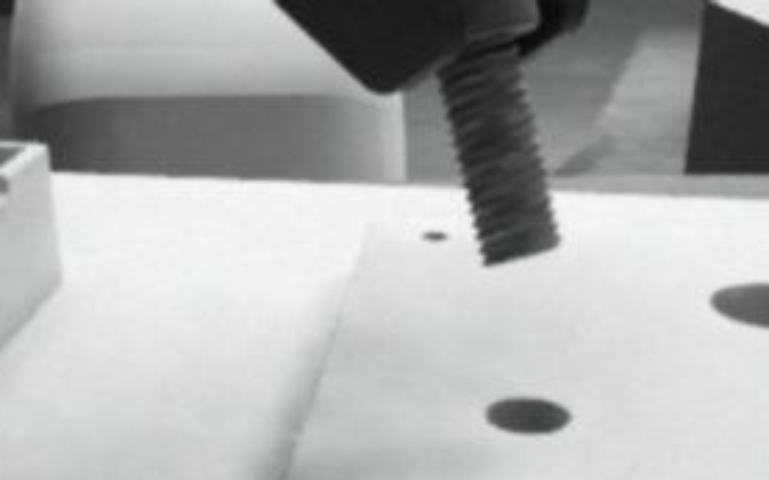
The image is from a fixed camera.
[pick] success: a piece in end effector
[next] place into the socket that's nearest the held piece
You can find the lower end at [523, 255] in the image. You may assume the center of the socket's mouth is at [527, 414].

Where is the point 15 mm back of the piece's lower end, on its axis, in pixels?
[485, 98]
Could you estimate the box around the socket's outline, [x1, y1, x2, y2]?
[484, 397, 570, 432]
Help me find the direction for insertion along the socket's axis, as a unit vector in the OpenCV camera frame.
[-0.02, 0.86, 0.50]
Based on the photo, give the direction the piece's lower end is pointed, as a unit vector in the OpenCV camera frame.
[0.26, 0.93, 0.25]
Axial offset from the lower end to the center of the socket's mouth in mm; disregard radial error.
17.4 mm
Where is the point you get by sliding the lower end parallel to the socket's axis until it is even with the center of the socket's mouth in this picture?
[512, 419]
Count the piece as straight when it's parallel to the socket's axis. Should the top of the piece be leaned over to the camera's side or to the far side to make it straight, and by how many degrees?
To the camera's side, 14 degrees.
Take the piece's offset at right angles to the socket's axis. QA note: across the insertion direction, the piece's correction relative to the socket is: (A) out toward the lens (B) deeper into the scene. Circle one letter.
B
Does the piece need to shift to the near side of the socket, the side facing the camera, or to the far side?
far
